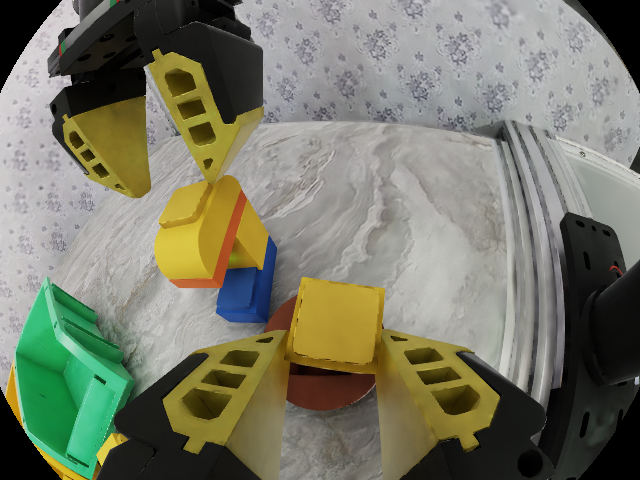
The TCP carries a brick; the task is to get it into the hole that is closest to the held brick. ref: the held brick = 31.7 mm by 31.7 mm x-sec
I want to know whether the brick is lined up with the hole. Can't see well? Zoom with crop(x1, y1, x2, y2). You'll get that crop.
crop(260, 250, 420, 410)
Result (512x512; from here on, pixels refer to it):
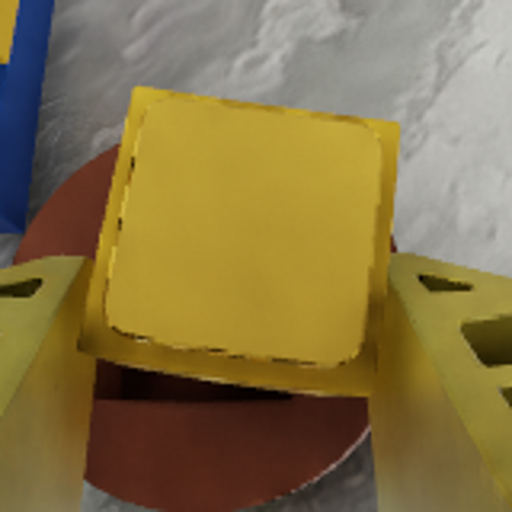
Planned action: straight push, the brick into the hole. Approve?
No. Swing the brick's rear end 10° to the left and 6° toward the top of the picture, pivoting on its leading end. Roll it 10° anticlockwise, as seen from its rear end. Shift the brick 9.3 mm to the left and 1.4 mm toward the bottom of the picture. Then push it straight in.
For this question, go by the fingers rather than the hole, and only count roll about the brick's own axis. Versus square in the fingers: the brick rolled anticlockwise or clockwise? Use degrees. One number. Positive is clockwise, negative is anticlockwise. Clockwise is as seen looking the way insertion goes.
9
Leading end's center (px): x=239, y=284
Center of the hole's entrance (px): x=193, y=307
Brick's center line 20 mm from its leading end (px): x=243, y=263
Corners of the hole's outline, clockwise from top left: x=106, y=220, x=288, y=210, x=293, y=399, x=94, y=399
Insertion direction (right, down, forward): [0.21, 0.59, 0.78]
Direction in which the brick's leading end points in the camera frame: [0.04, 0.52, 0.85]
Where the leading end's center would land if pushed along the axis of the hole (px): x=248, y=296
